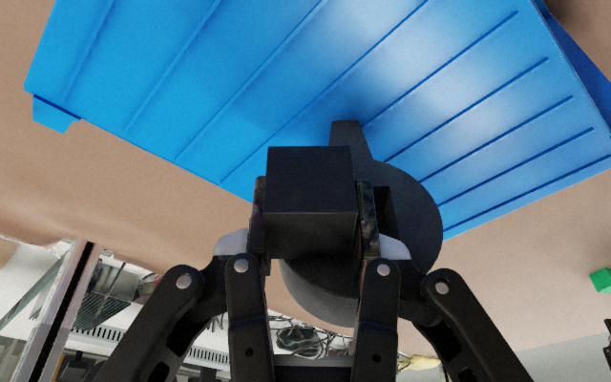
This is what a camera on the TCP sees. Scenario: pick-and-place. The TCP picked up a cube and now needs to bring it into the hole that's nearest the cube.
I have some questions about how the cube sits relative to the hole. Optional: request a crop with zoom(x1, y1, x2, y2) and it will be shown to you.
zoom(200, 62, 520, 382)
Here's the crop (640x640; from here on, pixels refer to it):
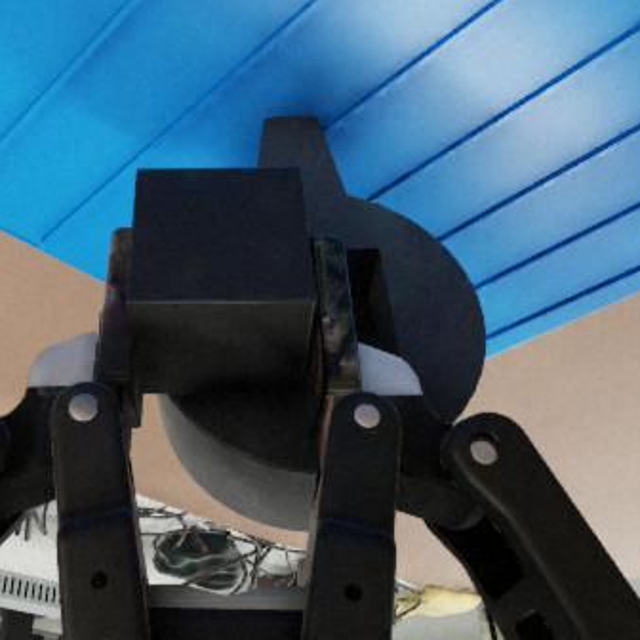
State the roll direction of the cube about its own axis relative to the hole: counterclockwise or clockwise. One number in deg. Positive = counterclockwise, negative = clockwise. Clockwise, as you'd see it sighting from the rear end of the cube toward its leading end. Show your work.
Across its leading end, its midline runs from (145, 328) to (294, 326)
Matched to the hole, that would run from (145, 328) to (294, 326)
So it's rolled about 0°
Answer: 0
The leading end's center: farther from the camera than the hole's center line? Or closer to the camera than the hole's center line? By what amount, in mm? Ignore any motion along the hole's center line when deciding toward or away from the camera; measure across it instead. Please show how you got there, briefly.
Leading end at (219, 327), hole at (312, 310)
Gap along the axis ≈ 2.0 mm
Pushed straight in, it lands at (220, 332)
Its miss has a component of 25.1 px closer to the camera
Scale that way ≈ 3.49 px/mm
Offset = 25.1 / 3.49 = 7.2 mm
Answer: 7.2 mm closer
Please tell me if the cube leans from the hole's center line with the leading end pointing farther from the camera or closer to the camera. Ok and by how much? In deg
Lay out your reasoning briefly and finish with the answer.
Leading end at (219, 327)
30 mm back along its center line: (219, 245)
If it were straight, that would be at (215, 246)
The difference has a component of 0.6 px farther from the camera
At about 3.81 px/mm, that's 0.6 / 3.81 = 0.2 mm
Its rear end leans asin(0.2 / 30) = 0° that way
Answer: 0°
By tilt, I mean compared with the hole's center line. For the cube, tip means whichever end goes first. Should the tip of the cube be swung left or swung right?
It should be swung right.
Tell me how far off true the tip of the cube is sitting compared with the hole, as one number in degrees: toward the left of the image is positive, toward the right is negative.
2°
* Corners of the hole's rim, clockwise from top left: (232, 252), (379, 248), (404, 377), (237, 382)
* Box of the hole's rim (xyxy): [232, 248, 404, 382]
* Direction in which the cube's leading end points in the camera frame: [0.01, 0.63, 0.78]
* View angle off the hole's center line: 35°
